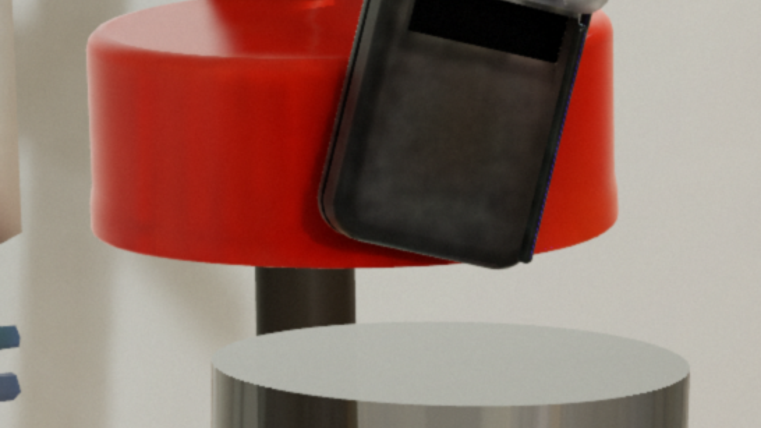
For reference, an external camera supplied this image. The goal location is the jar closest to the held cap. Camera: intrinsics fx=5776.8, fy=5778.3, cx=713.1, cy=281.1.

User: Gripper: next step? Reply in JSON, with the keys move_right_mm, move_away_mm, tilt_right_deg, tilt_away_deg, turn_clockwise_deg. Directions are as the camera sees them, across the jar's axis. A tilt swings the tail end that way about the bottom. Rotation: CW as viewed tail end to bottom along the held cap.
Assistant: {"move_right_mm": 10.1, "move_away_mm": -5.8, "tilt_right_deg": 3, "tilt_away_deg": 2, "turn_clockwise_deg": 0}
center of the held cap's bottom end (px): (357,227)
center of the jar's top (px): (451,360)
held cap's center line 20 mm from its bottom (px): (348,40)
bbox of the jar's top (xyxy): [211, 321, 691, 402]
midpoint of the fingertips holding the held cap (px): (328,236)
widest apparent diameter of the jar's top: 480 px
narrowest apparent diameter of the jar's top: 81 px
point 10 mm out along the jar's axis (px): (452,266)
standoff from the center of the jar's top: 13.1 mm
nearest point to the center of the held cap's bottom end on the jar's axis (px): (452,236)
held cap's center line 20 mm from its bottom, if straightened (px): (359,39)
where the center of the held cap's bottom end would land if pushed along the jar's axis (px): (355,350)
